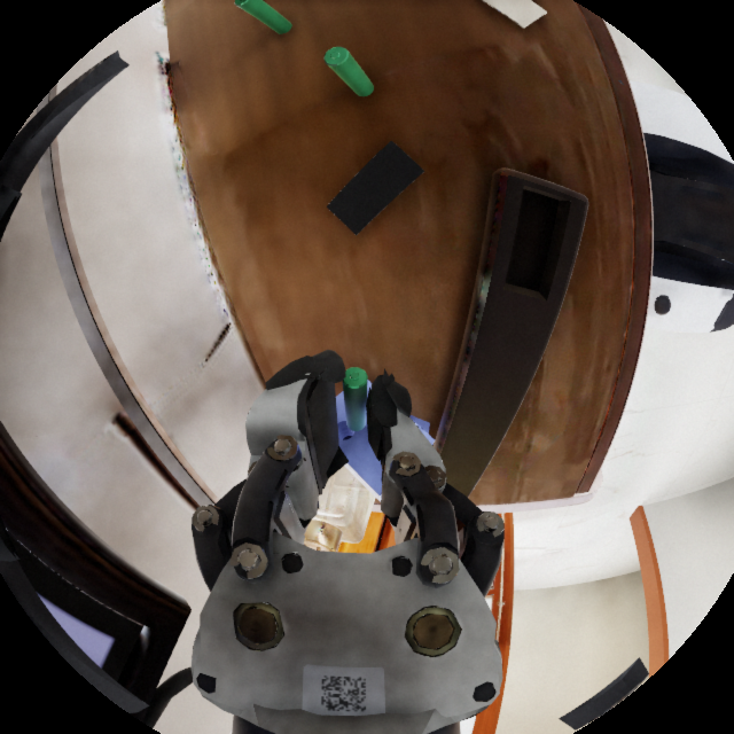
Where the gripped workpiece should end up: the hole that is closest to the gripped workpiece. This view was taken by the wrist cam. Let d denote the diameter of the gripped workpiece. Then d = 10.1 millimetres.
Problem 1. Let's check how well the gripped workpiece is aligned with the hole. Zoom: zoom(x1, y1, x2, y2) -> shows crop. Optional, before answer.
zoom(280, 340, 400, 460)
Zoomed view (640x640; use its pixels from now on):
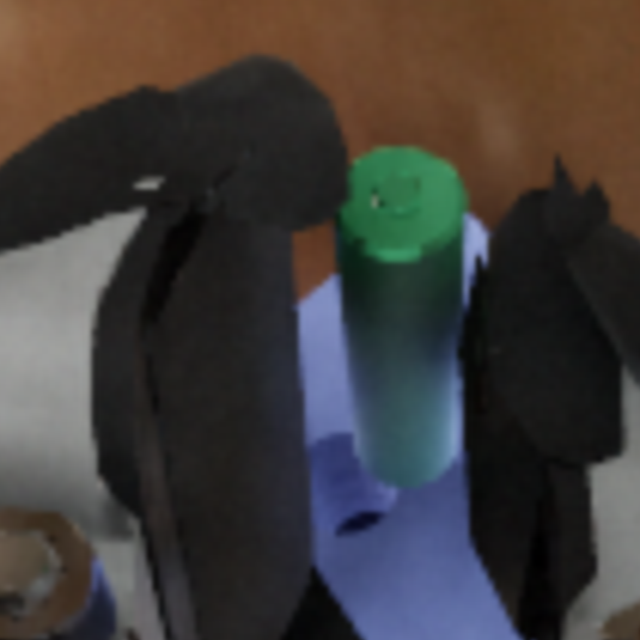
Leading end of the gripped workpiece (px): (405, 442)
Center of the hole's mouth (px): (344, 482)
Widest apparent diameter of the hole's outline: 108 px
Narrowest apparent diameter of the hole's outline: 100 px
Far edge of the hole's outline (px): (330, 434)
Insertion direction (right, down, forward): [0.05, 0.52, 0.86]
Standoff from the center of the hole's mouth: 4.2 mm
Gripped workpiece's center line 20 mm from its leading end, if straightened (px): (387, 363)
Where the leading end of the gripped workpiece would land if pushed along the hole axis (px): (408, 457)
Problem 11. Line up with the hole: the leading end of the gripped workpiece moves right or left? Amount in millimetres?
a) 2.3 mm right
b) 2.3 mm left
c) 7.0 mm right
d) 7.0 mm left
d
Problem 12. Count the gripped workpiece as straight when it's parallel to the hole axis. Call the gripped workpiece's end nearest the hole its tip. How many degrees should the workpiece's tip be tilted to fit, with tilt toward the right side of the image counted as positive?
5°
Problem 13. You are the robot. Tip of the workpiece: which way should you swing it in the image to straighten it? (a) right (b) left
a
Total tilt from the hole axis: 6°
